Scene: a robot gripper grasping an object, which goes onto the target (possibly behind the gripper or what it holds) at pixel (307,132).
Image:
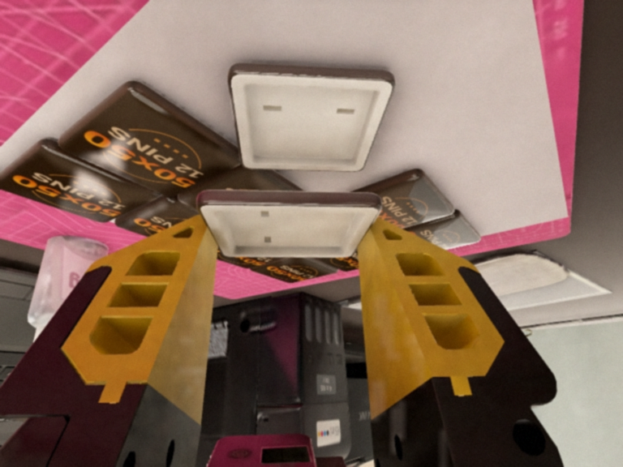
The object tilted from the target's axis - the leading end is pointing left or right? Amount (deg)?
0°
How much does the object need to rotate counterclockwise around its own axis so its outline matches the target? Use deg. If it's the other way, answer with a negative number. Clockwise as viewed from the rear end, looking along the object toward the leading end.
-1
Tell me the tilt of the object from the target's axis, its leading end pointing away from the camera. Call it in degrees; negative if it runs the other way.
-4
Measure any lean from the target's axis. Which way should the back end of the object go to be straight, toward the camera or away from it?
Toward the camera, by 4°.
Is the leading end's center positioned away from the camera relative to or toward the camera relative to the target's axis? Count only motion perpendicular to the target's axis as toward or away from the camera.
away
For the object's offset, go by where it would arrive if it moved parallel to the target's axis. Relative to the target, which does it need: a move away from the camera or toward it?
toward
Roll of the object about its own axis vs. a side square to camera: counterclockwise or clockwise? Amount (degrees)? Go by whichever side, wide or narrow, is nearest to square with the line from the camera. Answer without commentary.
clockwise, 1°
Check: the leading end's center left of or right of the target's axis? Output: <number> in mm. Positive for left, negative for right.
6.6
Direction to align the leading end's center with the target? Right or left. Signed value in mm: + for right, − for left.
6.6
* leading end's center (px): [289, 218]
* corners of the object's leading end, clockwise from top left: [202, 184], [376, 187], [348, 241], [227, 240]
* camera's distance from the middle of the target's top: 13.5 cm
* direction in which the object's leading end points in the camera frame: [-0.02, -0.94, 0.34]
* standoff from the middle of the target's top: 30.8 mm
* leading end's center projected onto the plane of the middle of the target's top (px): [289, 142]
